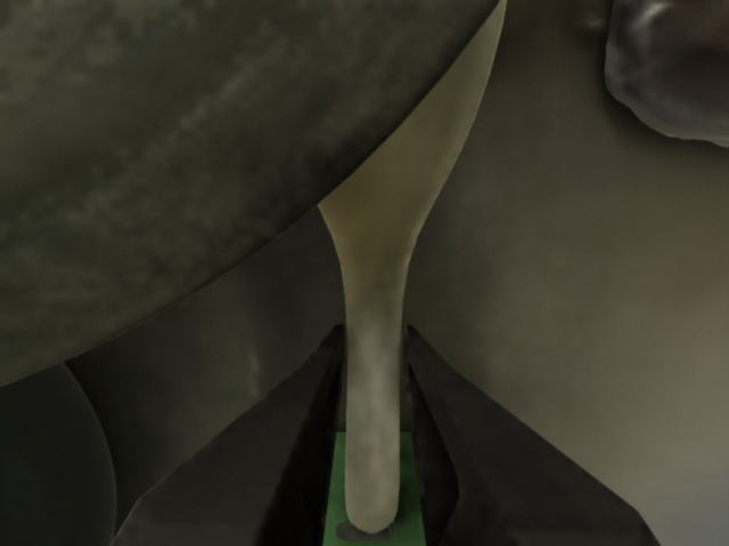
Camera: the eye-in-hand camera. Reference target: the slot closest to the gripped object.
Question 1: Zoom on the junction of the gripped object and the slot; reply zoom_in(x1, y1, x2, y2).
zoom_in(250, 316, 480, 546)
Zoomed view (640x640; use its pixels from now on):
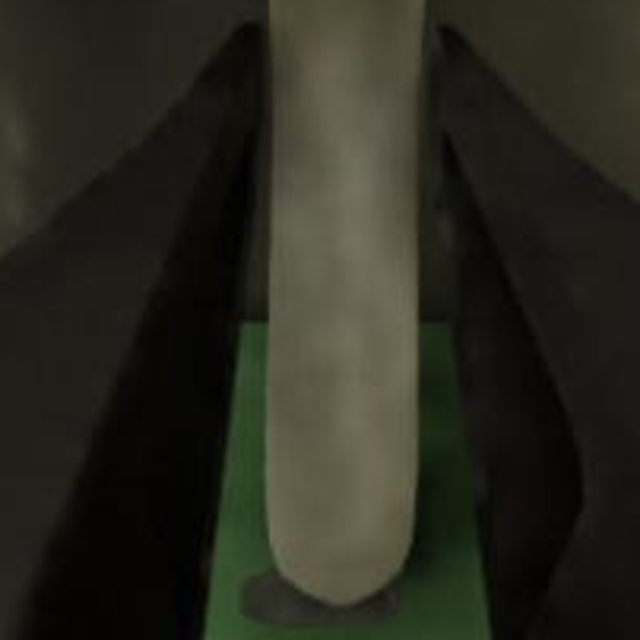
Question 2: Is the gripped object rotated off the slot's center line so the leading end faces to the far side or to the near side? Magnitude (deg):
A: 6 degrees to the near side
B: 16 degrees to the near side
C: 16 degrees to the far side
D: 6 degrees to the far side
D
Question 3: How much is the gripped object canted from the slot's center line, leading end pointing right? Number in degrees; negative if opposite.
0
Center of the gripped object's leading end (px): (340, 579)
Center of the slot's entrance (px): (320, 595)
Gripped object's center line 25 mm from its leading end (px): (341, 472)
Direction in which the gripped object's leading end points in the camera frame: [0.00, 0.97, 0.24]
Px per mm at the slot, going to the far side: 6.3
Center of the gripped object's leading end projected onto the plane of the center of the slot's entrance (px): (340, 584)
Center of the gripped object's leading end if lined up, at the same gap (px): (320, 589)
